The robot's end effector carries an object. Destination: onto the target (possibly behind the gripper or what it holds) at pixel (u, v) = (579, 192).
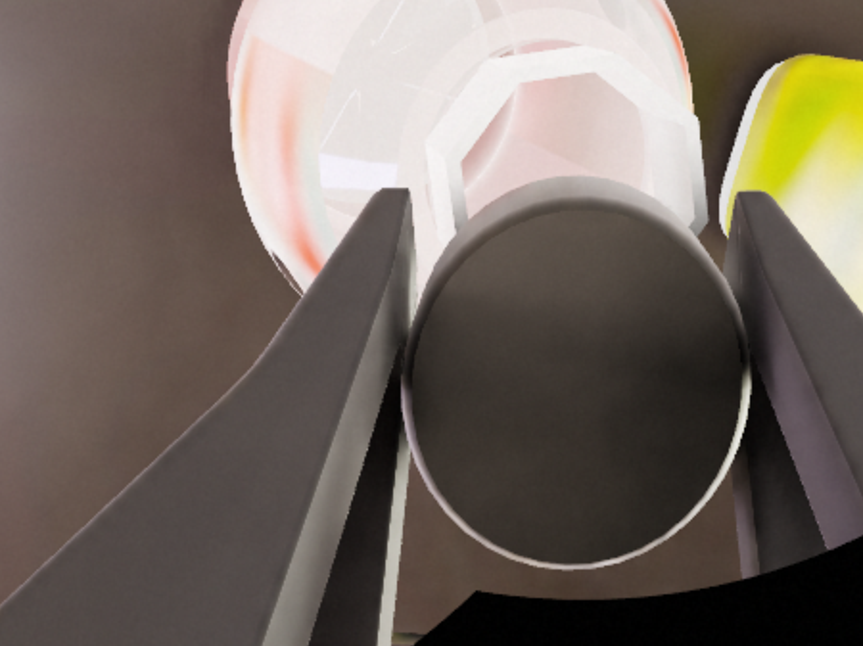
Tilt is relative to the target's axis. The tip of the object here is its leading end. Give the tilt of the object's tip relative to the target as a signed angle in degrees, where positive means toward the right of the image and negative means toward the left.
+13°
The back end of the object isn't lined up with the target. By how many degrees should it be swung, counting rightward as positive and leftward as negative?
+13°
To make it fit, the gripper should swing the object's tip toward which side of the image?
Left
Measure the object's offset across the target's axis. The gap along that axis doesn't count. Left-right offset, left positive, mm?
2 mm
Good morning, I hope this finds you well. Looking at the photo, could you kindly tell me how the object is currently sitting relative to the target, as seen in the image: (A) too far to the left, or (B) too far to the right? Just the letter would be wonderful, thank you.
A
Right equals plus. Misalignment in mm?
-2 mm
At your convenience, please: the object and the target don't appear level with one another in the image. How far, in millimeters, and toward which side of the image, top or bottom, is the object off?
Toward the bottom, 14 mm
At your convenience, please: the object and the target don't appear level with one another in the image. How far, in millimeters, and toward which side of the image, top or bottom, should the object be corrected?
Toward the top, 14 mm
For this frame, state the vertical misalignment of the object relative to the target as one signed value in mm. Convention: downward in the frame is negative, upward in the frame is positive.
-14 mm
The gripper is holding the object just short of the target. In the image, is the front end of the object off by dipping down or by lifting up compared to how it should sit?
down
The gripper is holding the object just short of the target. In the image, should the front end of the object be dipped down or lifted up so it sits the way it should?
up
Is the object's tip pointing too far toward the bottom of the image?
Yes
